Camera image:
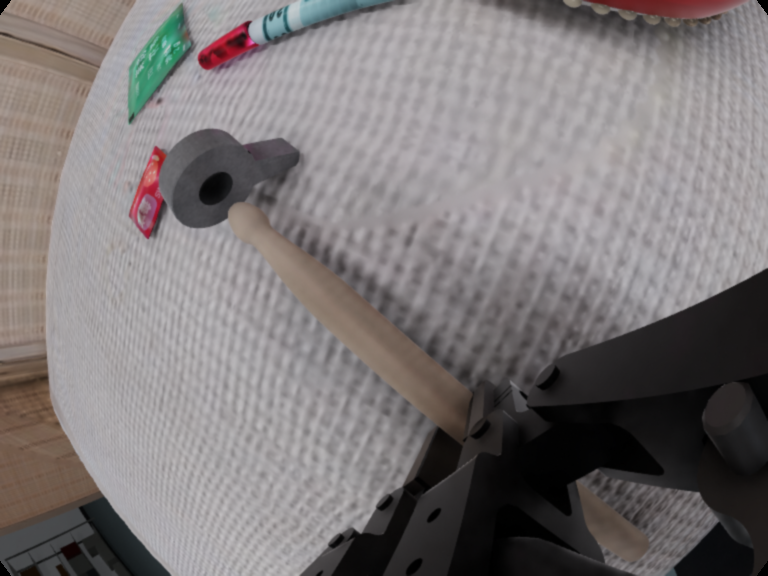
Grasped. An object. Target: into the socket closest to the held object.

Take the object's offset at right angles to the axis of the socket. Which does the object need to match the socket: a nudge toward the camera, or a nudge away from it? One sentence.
It needs a nudge toward the camera.
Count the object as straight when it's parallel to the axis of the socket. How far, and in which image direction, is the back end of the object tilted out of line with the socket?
3° to the right
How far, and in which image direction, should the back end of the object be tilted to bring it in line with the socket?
3° to the left
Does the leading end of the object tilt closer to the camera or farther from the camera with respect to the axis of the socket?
Closer
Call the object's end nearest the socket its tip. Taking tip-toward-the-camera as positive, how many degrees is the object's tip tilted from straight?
5 degrees
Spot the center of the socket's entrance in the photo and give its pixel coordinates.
(216, 188)
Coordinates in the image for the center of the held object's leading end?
(233, 208)
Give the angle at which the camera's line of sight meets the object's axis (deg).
54
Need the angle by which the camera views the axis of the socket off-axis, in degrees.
44
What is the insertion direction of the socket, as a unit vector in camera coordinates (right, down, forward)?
[-0.71, -0.67, 0.21]
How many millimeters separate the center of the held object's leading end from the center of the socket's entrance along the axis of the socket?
11.2 mm
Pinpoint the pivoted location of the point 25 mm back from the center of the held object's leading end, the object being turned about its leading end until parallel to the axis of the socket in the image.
(269, 248)
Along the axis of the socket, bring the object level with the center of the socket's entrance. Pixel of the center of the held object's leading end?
(220, 193)
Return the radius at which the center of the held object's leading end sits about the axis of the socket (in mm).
3.6
